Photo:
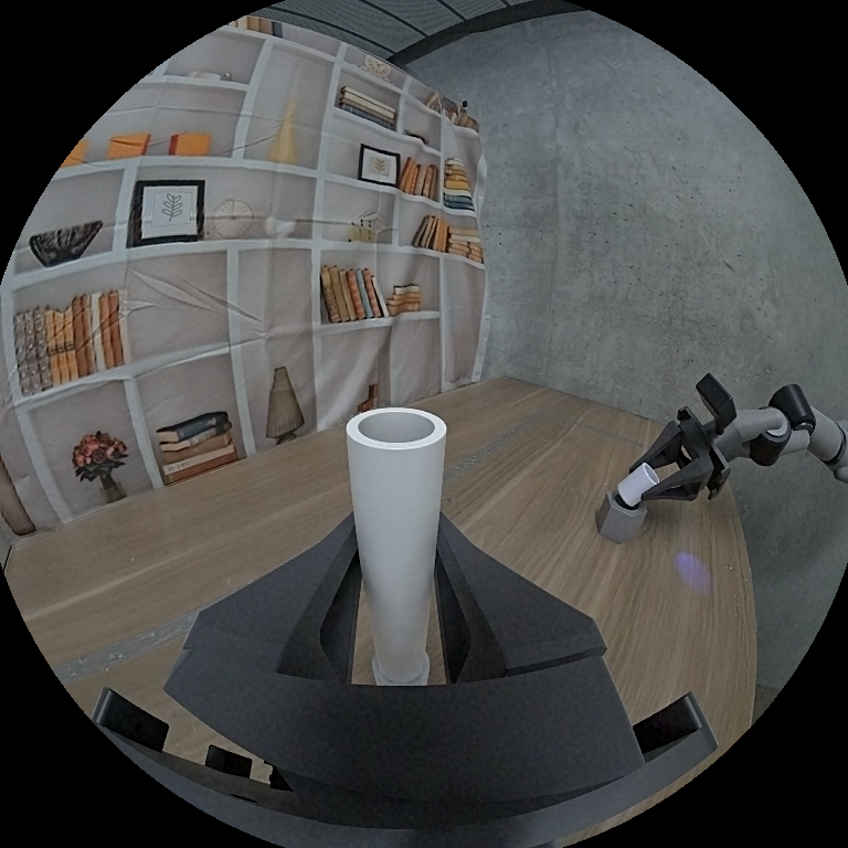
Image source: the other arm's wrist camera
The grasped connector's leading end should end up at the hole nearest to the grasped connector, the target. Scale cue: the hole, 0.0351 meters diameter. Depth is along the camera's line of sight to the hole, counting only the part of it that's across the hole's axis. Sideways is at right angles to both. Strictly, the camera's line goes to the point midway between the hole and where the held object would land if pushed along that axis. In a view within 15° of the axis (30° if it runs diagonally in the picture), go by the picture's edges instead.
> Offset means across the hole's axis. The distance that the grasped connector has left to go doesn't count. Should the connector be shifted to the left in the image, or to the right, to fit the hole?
It should be shifted to the right.
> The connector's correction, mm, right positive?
4.9 mm
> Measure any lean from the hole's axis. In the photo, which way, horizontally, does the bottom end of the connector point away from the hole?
Left
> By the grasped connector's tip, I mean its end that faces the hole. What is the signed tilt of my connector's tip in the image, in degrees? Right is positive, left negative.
-29°
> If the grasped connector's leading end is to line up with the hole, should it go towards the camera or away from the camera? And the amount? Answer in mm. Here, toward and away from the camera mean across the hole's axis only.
Hard to tell from this view: somewhere between 0.0 mm and 12.0 mm away. I'd look again from closer, or from another side.
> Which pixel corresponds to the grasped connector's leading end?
(625, 495)
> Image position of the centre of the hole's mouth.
(627, 501)
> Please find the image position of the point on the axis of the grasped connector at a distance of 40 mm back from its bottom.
(650, 475)
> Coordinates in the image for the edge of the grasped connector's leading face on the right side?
(633, 505)
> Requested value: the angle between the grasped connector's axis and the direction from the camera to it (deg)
68 degrees
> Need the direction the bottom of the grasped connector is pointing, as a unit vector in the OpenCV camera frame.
[-0.41, 0.66, 0.63]
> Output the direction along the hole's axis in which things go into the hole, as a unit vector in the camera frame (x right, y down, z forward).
[-0.04, 0.92, 0.40]
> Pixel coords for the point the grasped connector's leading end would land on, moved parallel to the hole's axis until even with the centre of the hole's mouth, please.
(622, 502)
